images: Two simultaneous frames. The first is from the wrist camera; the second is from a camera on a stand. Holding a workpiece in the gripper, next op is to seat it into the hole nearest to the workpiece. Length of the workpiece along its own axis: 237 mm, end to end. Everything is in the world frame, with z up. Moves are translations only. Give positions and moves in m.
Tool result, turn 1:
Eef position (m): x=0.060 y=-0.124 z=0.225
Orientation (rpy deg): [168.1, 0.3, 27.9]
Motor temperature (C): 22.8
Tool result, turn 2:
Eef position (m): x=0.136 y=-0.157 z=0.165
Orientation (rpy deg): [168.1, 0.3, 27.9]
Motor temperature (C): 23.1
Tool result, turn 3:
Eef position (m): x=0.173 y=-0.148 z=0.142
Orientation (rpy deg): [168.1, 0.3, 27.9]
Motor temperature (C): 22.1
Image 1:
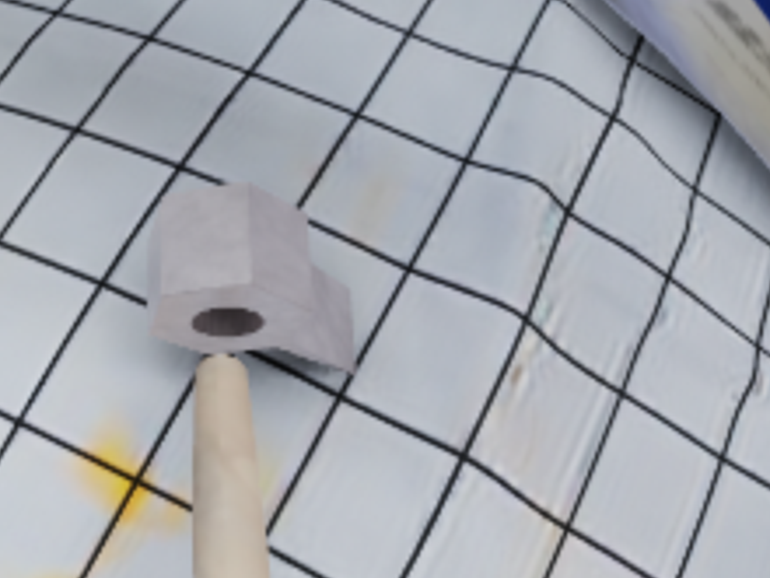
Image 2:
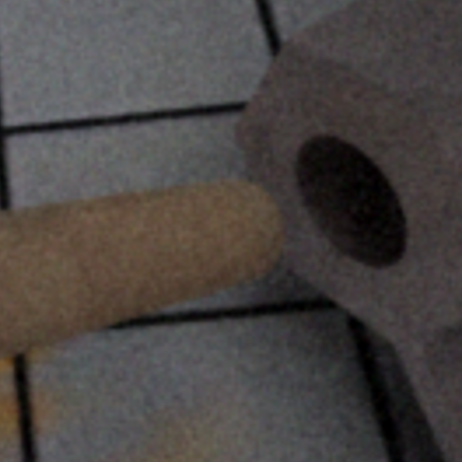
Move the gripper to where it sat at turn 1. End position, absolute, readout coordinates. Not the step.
x=0.060 y=-0.124 z=0.225
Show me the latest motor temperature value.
22.1 C
